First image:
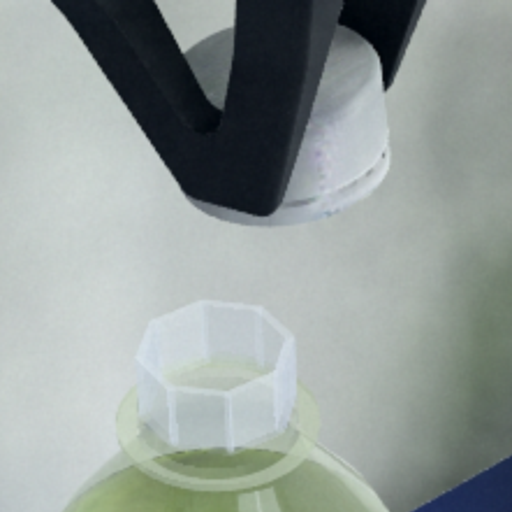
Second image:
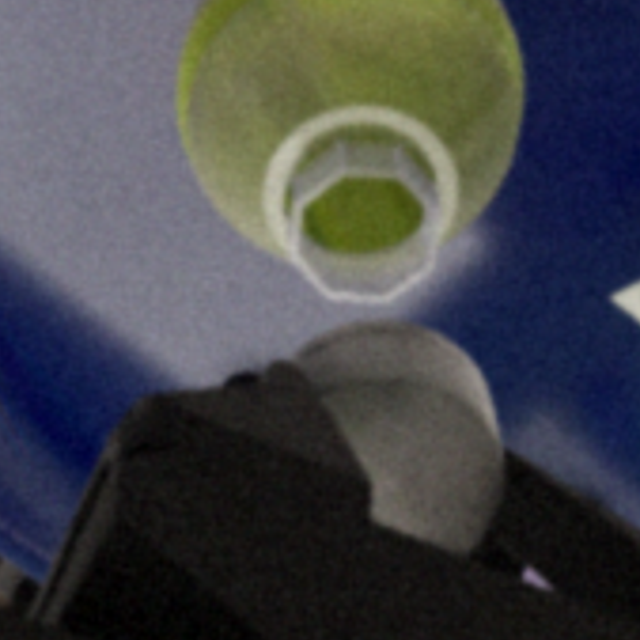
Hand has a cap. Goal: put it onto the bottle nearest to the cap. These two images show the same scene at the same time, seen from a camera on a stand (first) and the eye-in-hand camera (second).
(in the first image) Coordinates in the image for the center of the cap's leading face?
(283, 164)
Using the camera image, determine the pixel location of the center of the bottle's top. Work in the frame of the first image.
(214, 347)
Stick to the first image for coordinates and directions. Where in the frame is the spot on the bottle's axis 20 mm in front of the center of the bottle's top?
(208, 240)
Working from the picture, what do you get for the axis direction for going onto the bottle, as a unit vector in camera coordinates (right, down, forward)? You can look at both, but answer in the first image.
[0.05, 0.77, 0.64]
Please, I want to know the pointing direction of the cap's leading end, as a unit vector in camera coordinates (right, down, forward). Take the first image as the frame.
[0.12, 0.77, 0.63]
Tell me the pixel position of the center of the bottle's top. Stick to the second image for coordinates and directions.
(364, 236)
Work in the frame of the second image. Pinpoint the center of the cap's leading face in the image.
(378, 421)
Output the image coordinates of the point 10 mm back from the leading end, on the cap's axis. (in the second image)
(382, 460)
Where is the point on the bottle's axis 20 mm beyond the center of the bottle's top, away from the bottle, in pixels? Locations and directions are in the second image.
(370, 299)
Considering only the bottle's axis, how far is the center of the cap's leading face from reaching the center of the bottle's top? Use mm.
33.7 mm
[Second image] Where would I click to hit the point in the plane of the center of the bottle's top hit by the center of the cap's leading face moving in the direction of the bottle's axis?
(367, 301)
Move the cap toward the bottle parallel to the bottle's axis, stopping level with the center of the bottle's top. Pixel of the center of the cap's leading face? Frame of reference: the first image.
(289, 349)
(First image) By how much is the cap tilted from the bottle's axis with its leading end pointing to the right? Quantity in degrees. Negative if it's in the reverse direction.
4.2
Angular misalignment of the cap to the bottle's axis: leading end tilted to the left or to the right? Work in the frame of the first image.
Right
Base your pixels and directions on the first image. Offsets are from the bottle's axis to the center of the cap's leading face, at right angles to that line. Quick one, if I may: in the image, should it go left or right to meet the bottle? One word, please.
left
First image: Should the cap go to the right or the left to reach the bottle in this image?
The left
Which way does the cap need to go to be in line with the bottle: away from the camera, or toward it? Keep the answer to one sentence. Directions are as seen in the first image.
It needs to go away from the camera.
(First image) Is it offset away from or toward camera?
Toward
